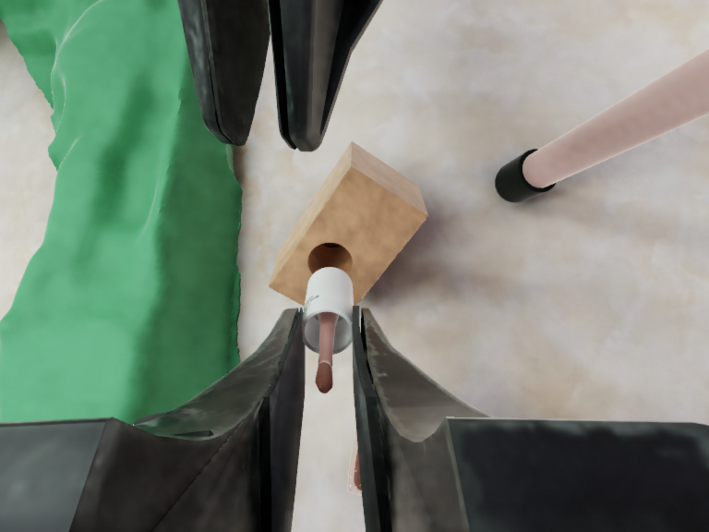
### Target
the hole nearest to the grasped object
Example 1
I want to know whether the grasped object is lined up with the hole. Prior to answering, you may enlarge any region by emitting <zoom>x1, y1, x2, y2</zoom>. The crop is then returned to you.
<zoom>210, 170, 460, 420</zoom>
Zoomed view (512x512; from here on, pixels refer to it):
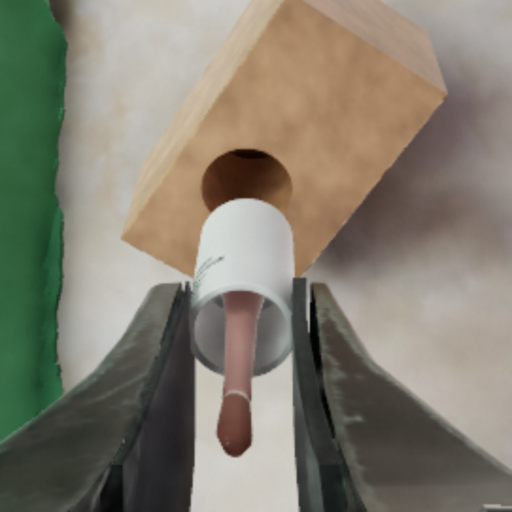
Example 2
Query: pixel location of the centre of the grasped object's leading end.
[247, 238]
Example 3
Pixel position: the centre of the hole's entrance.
[246, 189]
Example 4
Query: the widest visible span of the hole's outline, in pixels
91 px
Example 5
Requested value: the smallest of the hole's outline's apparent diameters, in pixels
80 px
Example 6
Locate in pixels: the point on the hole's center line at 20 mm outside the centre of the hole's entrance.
[241, 244]
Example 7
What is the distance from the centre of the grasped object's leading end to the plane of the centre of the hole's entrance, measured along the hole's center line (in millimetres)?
23.8 mm
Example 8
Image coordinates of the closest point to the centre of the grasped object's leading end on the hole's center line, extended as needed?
[240, 256]
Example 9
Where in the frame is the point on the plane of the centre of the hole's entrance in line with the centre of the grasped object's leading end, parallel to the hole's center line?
[252, 173]
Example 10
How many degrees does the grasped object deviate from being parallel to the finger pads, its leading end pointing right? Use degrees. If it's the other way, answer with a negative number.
0
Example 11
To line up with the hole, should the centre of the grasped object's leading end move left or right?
left
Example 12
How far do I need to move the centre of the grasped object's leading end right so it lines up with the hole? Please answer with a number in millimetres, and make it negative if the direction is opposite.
-0.8
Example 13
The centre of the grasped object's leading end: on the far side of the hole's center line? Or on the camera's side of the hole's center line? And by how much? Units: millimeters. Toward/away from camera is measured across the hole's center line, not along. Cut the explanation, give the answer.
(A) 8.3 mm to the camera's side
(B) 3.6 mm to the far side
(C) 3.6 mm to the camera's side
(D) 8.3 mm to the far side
C
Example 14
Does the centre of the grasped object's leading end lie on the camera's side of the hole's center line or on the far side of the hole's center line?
camera's side
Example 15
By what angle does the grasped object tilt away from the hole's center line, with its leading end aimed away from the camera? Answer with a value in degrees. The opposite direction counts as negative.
7
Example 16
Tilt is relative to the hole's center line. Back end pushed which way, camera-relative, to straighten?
Away from the camera.
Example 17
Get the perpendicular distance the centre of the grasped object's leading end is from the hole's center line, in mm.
3.7 mm
